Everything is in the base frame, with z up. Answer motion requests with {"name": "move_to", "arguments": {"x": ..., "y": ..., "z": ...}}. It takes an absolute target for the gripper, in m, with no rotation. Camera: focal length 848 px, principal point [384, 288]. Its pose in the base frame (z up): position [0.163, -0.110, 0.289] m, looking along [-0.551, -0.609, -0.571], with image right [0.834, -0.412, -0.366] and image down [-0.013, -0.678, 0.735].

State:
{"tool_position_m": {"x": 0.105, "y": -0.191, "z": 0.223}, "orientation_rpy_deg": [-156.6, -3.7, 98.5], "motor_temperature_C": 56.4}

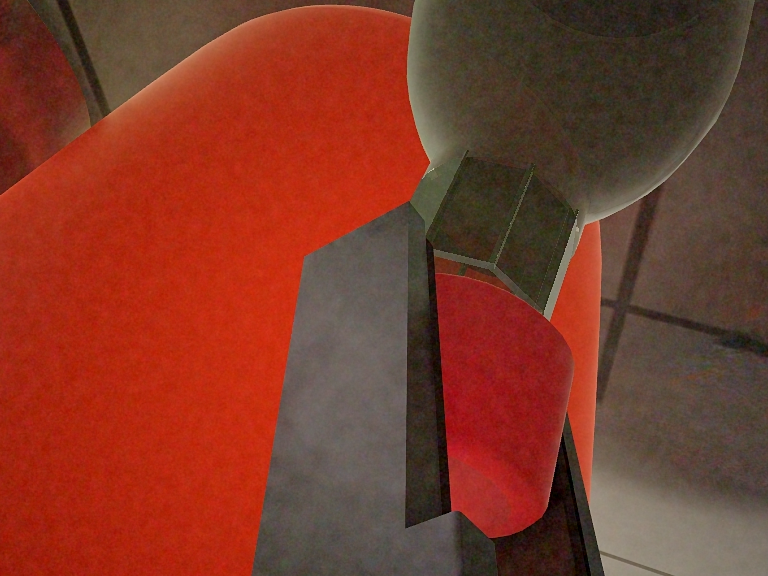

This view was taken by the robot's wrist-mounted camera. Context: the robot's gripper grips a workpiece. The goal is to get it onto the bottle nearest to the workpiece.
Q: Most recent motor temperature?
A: 56.4 C
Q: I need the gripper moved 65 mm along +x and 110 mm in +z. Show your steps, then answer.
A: Now at {"x": 0.105, "y": -0.191, "z": 0.223}
Move by {"x": 0.065, "y": 0.000, "z": 0.110}
x: 0.105 + 0.065 = 0.170
y: -0.191 + 0.000 = -0.191
z: 0.223 + 0.110 = 0.333
Answer: {"name": "move_to", "arguments": {"x": 0.170, "y": -0.191, "z": 0.333}}
